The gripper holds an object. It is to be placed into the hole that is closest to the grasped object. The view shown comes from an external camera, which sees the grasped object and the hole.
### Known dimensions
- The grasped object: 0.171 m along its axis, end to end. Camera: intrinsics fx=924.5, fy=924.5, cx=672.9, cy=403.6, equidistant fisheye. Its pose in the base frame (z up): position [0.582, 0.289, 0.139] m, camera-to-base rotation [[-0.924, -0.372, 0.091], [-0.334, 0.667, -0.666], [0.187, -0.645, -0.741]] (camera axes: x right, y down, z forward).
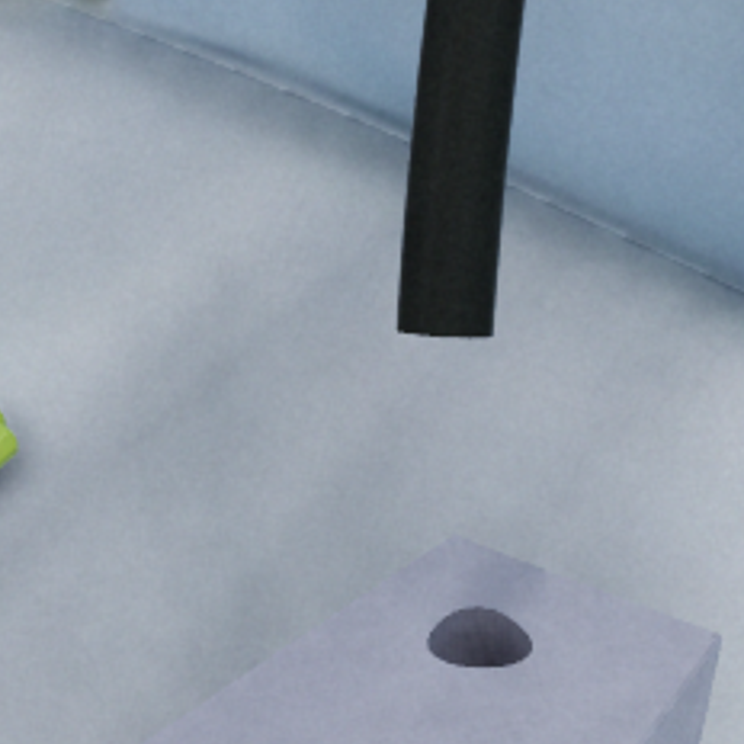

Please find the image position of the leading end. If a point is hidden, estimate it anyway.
(444, 331)

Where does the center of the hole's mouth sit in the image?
(479, 638)

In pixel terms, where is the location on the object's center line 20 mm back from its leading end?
(468, 60)

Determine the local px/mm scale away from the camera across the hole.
6.6

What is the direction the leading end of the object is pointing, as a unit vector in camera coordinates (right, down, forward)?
[-0.10, 0.98, 0.19]

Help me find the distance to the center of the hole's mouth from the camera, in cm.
8.4 cm

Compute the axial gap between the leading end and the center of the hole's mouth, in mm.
29 mm

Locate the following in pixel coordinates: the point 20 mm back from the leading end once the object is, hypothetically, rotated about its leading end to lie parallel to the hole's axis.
(469, 56)

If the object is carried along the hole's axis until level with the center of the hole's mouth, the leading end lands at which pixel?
(433, 650)

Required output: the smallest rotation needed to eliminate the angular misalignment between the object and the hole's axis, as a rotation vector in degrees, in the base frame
[-9, -5, 0]

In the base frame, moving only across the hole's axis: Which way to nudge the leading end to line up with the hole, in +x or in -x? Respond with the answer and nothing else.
-x

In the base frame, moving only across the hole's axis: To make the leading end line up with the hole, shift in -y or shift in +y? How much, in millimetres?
-y, 3 mm

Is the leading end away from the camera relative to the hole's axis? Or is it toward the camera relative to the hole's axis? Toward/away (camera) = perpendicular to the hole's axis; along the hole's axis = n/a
toward

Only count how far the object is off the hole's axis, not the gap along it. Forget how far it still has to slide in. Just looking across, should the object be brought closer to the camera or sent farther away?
farther away

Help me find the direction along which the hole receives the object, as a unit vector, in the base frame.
[-0.18, 0.43, -0.88]

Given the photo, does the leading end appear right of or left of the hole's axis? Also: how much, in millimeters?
left, 4 mm

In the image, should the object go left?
No

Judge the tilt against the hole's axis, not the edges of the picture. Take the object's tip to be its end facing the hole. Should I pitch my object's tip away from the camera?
Yes.

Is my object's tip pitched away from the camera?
No.

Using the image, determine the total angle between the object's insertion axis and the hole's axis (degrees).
10.2°
